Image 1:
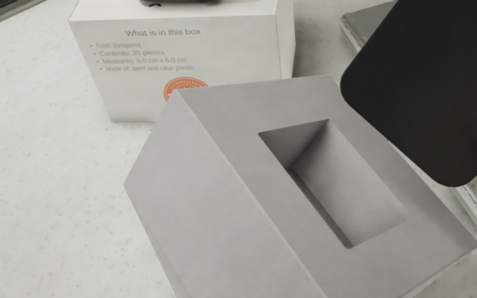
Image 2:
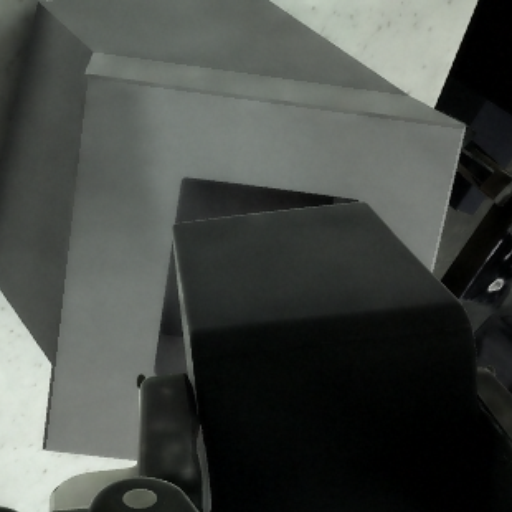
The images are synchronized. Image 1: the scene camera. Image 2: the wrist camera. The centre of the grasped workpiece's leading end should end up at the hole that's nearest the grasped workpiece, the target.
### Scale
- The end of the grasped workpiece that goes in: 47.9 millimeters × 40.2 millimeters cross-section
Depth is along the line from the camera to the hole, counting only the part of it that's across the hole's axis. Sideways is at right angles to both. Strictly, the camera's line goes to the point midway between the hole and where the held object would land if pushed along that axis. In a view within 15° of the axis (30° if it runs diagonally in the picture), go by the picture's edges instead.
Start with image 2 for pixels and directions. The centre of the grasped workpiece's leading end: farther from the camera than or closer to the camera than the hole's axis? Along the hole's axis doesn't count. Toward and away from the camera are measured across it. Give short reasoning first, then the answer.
Image 2: leading end at [274, 311], hole at [254, 289]
Image 1: leading end at [410, 122], hole at [337, 176]
Let g be the gap along the axis, d the offset away from image 2's camera, and s the offset to the right in image 2
s ≈ 2.4 mm
In image 2 it looks 5.9 mm out along the axis: 0.33 g + 0.95 d - 0.01 s = 5.9
In image 1 it looks 28.5 mm out along the axis: 0.84 g - 0.1 d - 0.53 s = 28.5
Solving: g = 34.7 mm, d = -5.8 mm
=> Closer

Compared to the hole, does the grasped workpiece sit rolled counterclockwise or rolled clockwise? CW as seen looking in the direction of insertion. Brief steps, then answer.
Across its leading end, its midline runs from [181, 322] to [367, 301]
Matched to the hole, that would run from [182, 300] to [365, 322]
So it's rolled about 14° counterclockwise
=> Counterclockwise

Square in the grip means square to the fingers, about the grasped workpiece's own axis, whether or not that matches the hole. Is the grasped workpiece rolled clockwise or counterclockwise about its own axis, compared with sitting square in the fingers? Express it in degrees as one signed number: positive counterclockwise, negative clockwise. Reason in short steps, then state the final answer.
Across its leading end, its midline runs from [181, 322] to [367, 301]
Square in the fingers, that would run from [181, 313] to [366, 310]
So it's rolled about 6° counterclockwise
=> 6

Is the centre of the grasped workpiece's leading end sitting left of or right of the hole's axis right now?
Right

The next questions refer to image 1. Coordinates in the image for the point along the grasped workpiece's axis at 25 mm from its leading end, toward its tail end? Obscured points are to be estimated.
[463, 64]

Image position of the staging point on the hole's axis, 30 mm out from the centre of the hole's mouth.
[387, 119]

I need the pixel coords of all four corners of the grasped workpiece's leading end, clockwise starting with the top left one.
[337, 96], [383, 67], [474, 146], [443, 191]

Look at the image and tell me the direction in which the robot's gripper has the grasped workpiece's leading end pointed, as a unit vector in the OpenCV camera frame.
[-0.45, 0.66, 0.60]

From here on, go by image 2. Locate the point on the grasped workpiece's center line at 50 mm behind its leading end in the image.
[312, 409]

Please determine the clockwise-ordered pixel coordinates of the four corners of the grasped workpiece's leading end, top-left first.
[171, 229], [362, 207], [371, 389], [191, 410]

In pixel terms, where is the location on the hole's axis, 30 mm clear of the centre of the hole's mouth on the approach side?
[269, 331]

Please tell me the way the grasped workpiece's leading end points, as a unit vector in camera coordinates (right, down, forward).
[-0.03, -0.32, 0.95]

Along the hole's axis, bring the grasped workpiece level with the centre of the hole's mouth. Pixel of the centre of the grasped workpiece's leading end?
[256, 265]

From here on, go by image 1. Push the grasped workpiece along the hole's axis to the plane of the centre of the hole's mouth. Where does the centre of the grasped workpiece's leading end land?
[348, 188]
